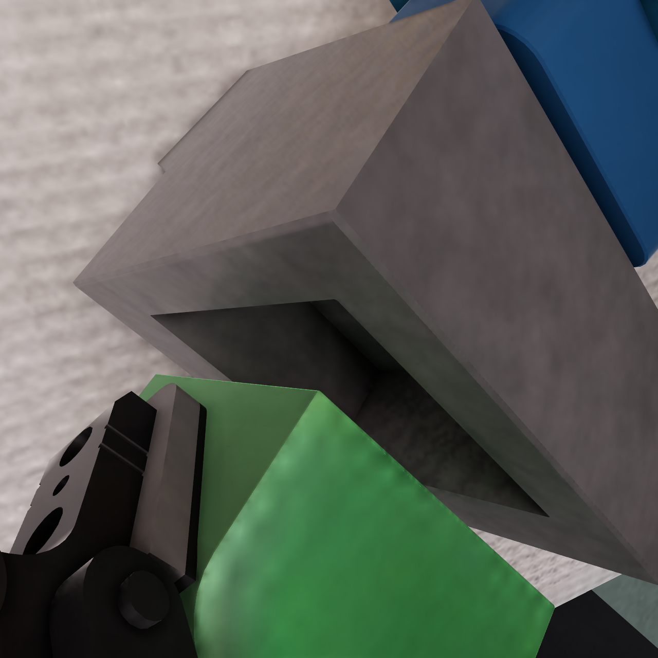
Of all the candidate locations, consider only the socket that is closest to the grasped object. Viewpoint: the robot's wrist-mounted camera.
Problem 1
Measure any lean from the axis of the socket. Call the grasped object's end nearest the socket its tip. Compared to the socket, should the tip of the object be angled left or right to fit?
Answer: Left.

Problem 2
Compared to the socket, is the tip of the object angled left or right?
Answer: Right.

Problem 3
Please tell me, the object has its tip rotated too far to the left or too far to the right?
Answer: Too far to the right.

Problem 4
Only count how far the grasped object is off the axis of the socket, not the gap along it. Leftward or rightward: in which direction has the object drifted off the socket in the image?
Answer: Rightward

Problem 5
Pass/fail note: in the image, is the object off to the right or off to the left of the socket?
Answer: Off to the right
